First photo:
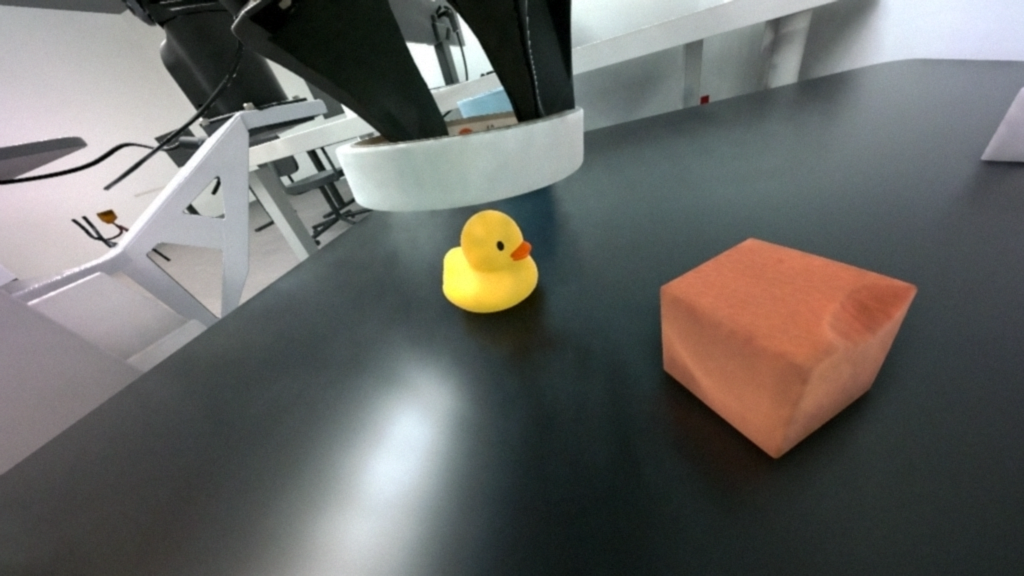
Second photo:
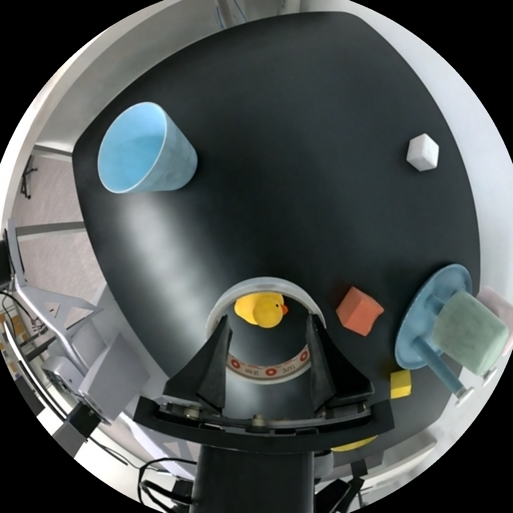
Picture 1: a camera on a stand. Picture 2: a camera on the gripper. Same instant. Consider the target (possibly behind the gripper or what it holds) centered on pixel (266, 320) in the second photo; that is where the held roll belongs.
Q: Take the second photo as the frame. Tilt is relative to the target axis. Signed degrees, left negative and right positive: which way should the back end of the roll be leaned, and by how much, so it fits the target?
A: -4°
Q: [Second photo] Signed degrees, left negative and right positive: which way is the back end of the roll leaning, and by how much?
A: +4°
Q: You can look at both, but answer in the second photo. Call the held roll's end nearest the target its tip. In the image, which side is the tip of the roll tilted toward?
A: Left
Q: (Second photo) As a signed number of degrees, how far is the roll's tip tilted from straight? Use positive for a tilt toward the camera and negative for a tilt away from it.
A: -5°
